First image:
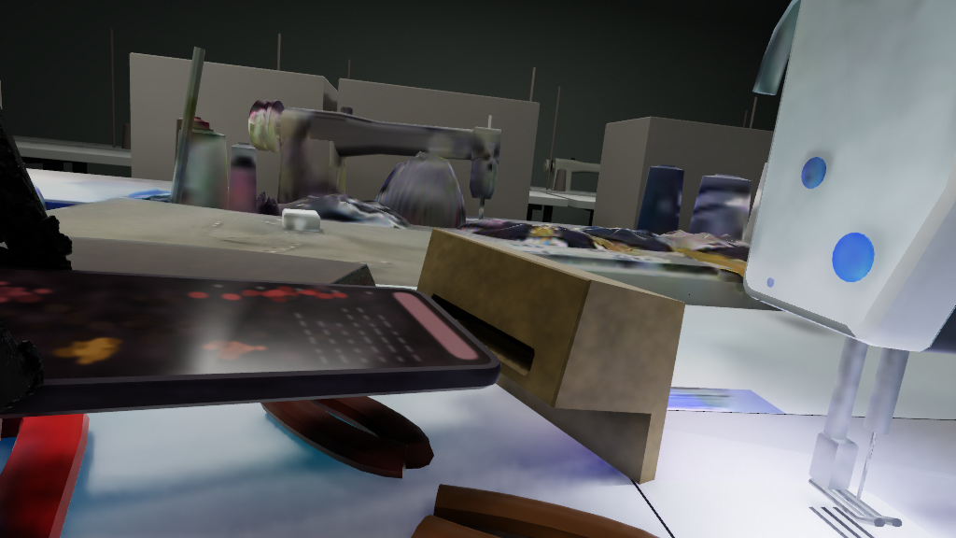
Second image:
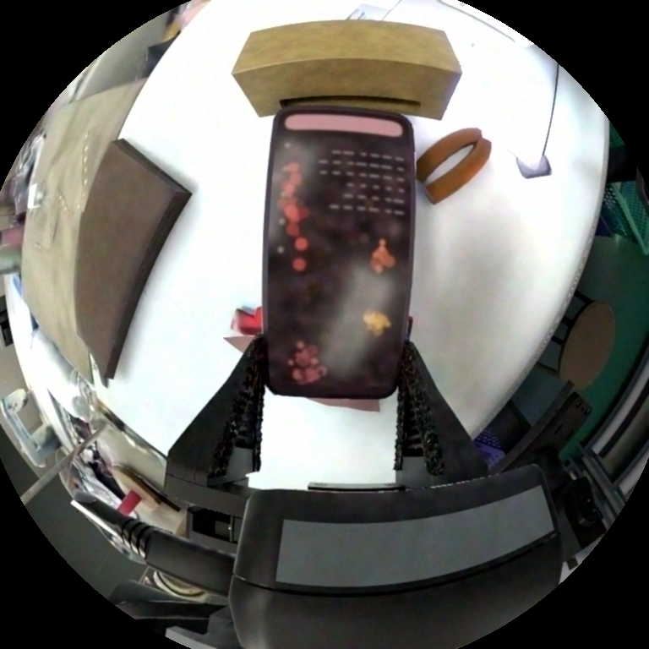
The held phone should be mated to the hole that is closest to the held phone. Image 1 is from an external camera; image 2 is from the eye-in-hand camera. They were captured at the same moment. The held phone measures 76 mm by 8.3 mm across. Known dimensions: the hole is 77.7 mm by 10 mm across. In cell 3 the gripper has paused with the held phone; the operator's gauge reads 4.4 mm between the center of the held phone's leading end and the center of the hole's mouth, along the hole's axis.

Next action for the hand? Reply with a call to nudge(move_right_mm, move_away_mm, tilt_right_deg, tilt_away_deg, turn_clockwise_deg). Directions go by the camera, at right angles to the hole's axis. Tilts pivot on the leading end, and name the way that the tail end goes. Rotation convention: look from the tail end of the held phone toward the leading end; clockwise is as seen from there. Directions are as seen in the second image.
nudge(2.6, -2.6, -1, -7, -7)
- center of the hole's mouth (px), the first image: [473, 329]
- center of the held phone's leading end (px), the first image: [458, 331]
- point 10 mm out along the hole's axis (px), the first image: [451, 326]
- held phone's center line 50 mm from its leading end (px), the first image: [334, 330]
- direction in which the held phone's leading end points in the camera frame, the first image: [0.84, 0.07, 0.54]
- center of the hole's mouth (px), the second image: [349, 101]
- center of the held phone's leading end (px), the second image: [344, 108]
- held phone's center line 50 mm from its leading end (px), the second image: [342, 186]
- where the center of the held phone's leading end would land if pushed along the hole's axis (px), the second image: [344, 103]
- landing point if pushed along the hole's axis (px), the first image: [468, 332]
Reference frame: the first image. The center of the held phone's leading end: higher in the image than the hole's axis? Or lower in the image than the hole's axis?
lower
